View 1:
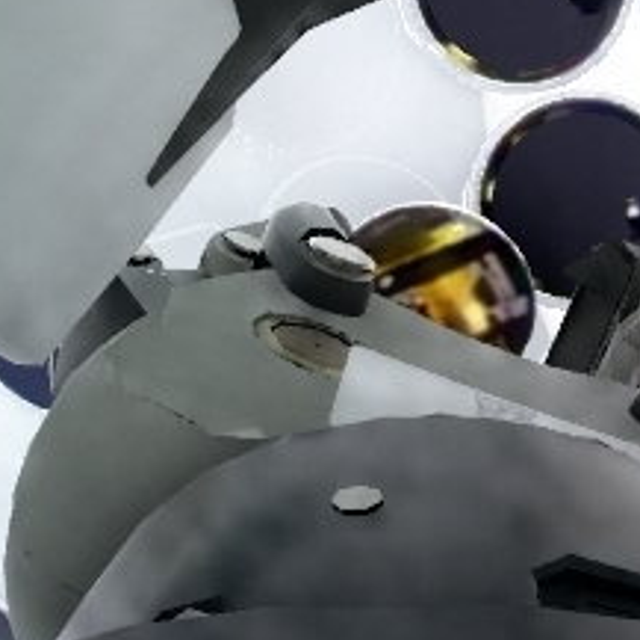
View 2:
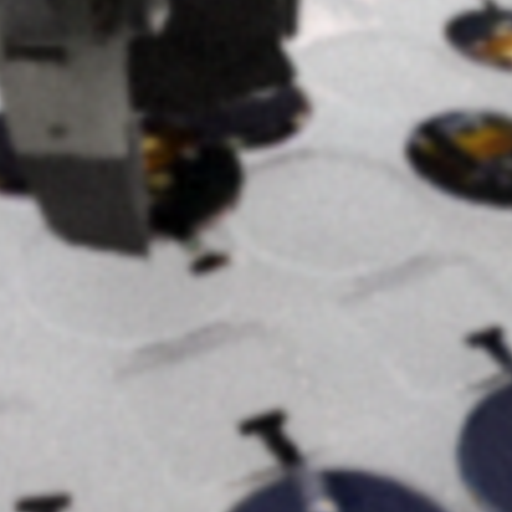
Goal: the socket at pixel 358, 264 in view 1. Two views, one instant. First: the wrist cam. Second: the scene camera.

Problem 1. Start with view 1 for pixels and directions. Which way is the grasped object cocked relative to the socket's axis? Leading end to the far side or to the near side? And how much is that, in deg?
1° to the near side
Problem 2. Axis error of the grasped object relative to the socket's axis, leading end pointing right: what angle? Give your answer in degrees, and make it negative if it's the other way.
1
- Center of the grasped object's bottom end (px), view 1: x=429, y=303
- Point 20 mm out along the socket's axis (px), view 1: x=342, y=297
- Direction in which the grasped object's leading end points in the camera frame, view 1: [0.11, -0.23, 0.97]
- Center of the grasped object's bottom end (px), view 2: x=142, y=181
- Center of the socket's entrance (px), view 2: x=129, y=262
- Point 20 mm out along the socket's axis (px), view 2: x=126, y=186
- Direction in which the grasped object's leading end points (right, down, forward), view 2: [-0.06, 0.84, 0.54]
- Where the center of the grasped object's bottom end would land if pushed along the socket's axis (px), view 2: x=142, y=215
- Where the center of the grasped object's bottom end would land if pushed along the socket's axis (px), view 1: x=433, y=287
